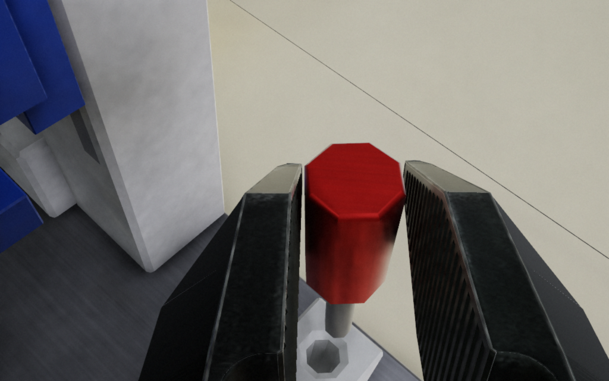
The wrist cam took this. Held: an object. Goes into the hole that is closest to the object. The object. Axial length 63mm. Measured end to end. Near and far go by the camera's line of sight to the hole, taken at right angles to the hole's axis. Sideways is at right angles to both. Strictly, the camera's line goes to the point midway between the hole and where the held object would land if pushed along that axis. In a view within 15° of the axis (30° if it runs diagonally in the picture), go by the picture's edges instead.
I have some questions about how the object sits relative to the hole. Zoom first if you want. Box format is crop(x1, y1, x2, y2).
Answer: crop(240, 231, 390, 381)
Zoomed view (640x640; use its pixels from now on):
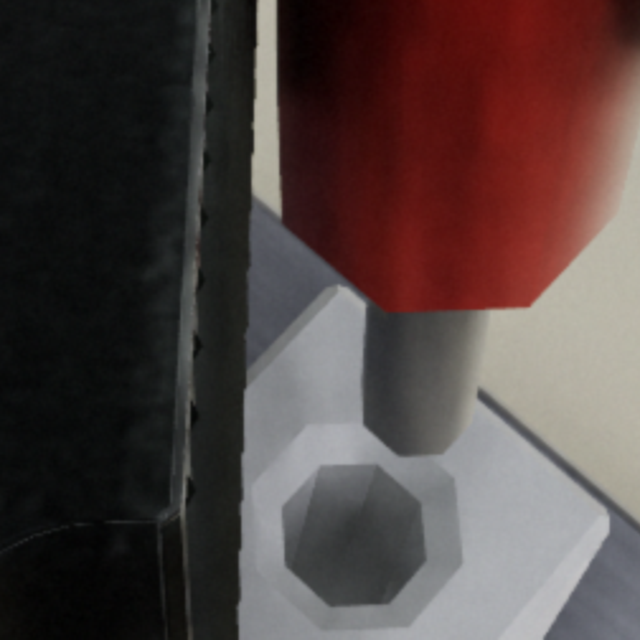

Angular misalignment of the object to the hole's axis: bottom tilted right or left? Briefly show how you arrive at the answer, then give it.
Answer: Bottom at [412, 436]
30 mm back along its center line: [440, 196]
If it were straight, that would be at [493, 212]
The difference has a component of 55.6 px left
At about 21.63 px/mm, that's 55.6 / 21.63 = 2.6 mm
Its rear end leans asin(2.6 / 30) = 5° that way, so its bottom points right
Final answer: right

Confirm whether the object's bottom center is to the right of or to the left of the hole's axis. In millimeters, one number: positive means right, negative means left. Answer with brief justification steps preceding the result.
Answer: Bottom at [412, 436], hole at [356, 523]
Gap along the axis ≈ 16.1 mm
Pushed straight in, it lands at [380, 525]
Its miss has a component of 23.3 px right
Scale that way ≈ 16.06 px/mm
Offset = 23.3 / 16.06 = 1.5 mm
Final answer: 1.5

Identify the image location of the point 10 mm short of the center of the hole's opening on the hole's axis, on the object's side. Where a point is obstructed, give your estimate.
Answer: [374, 470]

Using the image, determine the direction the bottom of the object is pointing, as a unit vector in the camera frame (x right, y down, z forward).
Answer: [0.01, 0.59, 0.81]
